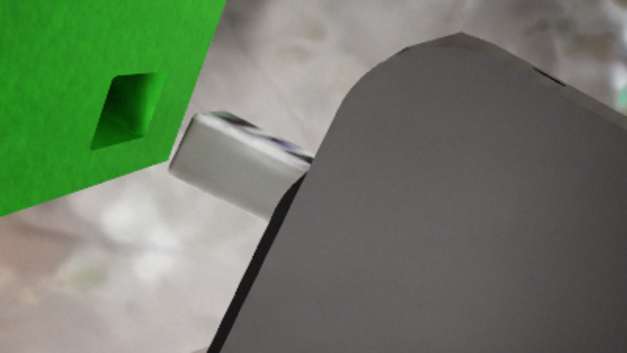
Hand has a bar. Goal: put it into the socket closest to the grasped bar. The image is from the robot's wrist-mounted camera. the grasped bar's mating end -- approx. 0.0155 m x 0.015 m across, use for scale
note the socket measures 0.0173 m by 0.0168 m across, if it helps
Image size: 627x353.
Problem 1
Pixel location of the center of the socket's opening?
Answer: (130, 109)

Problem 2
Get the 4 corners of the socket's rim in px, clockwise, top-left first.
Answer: (113, 76), (168, 70), (144, 137), (88, 151)

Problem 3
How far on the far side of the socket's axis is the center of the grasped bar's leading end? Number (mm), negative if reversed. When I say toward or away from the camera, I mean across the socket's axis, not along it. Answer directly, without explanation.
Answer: 2.8

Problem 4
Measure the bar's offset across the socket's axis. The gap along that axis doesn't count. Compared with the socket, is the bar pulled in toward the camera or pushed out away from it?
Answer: Pushed out

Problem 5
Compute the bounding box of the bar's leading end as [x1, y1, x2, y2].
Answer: [163, 107, 221, 175]

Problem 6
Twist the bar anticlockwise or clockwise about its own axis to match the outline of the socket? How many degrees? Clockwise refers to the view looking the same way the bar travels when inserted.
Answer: 8 degrees anticlockwise

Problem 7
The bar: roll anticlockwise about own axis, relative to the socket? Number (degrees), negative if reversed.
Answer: -8

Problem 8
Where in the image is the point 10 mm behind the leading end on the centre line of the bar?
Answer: (237, 159)

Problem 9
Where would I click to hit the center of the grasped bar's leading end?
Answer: (194, 139)

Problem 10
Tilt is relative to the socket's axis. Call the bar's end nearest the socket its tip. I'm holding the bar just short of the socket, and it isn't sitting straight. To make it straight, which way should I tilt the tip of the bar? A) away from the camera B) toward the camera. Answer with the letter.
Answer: A

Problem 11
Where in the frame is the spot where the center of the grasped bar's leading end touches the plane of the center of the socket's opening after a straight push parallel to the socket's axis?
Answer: (137, 111)

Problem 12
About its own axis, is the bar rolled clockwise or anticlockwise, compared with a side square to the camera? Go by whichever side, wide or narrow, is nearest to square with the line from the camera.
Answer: Anticlockwise

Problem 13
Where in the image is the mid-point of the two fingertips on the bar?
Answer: (482, 260)
